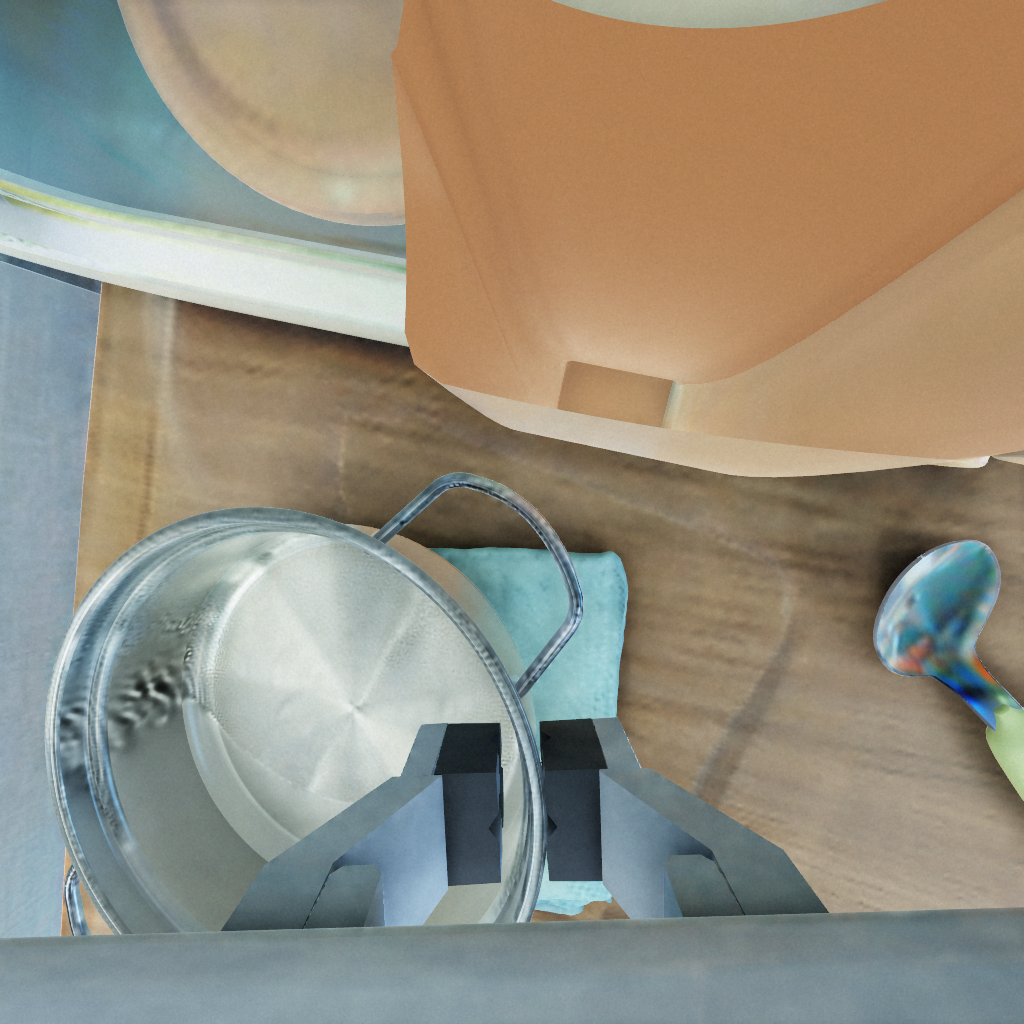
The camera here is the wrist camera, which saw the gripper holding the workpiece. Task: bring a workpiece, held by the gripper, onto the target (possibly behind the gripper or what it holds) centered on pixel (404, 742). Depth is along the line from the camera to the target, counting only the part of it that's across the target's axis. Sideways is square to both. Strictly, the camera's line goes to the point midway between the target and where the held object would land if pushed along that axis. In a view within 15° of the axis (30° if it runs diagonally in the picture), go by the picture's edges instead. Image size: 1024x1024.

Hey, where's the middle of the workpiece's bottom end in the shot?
(357, 705)
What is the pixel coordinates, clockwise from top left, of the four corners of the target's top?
(190, 540), (623, 548), (610, 937), (229, 898)
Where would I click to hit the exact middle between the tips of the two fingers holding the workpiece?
(521, 752)
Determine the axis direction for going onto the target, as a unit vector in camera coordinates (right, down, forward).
[0.10, -0.14, 0.98]
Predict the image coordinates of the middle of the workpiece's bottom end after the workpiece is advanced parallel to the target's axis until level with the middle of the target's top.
(371, 687)
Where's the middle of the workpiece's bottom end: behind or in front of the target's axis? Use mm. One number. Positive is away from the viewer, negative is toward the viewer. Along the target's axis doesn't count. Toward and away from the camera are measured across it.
-8.6
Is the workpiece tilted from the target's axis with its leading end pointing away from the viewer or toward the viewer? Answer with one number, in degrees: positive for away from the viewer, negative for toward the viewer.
+1
